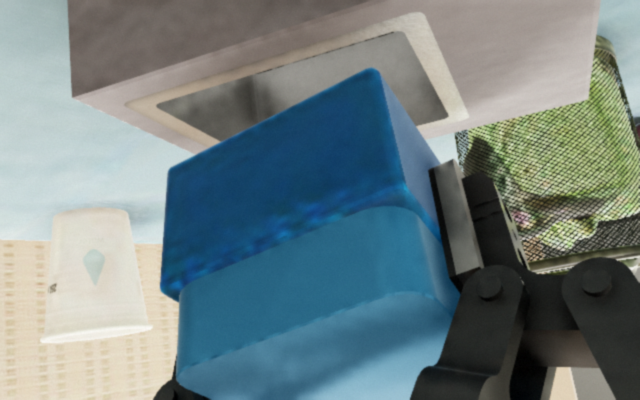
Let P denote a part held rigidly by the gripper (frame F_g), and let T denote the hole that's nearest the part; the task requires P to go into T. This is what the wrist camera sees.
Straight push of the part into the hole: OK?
Not yet. Tilt the part's back end 24° to the far side, pivoting on its leading end. Turn it 6° clockwise, as seen from its back end. Then slide it straight in.

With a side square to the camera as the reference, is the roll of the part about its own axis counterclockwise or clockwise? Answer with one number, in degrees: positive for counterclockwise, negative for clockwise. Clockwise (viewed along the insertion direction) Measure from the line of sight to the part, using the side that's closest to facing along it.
25
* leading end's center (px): (323, 182)
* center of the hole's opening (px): (317, 112)
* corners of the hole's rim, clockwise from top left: (152, 105), (402, 28), (450, 117), (264, 164)
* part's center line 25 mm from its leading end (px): (333, 255)
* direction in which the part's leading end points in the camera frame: [-0.10, -0.78, 0.61]
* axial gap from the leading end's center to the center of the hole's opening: 21.3 mm
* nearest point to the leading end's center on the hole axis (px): (327, 181)
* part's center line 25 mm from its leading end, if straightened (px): (336, 268)
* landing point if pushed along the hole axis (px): (313, 113)
